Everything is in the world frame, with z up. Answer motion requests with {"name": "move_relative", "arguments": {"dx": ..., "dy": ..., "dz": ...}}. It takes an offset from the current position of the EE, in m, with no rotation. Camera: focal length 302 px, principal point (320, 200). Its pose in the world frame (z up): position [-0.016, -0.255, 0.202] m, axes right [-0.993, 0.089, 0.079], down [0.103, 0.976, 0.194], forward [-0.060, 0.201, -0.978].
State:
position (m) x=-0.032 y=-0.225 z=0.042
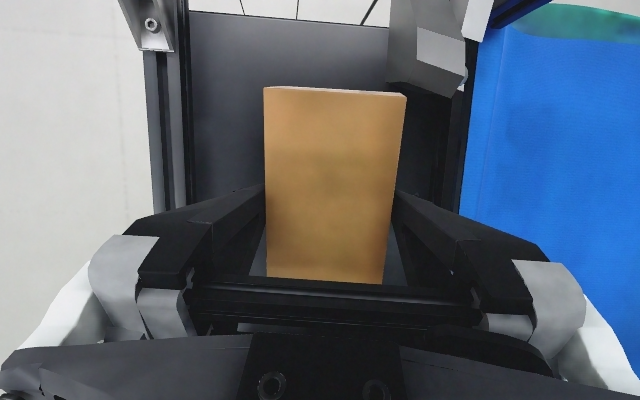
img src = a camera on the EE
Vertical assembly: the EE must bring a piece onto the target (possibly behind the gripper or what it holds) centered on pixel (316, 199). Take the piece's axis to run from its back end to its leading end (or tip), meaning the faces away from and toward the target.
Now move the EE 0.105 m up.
{"name": "move_relative", "arguments": {"dx": 0.000, "dy": 0.000, "dz": 0.105}}
